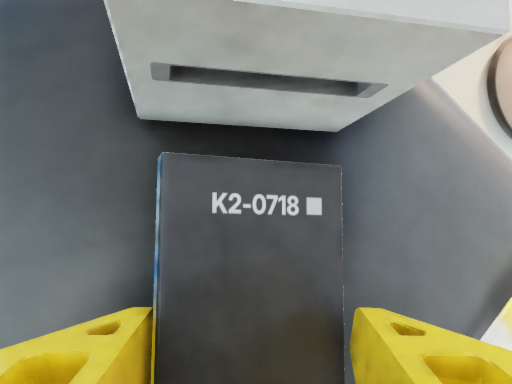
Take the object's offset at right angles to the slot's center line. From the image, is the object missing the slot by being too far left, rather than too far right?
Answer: Yes
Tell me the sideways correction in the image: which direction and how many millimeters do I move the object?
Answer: Right, 3.7 mm
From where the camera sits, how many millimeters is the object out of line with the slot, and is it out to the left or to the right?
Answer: 3.7 mm, to the left
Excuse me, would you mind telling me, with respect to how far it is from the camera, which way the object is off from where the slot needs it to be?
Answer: Too far from the camera
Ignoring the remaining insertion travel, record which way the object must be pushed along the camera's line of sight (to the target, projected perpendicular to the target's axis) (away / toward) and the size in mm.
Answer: Toward, 1.5 mm
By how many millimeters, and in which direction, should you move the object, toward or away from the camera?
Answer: 1.5 mm toward the camera
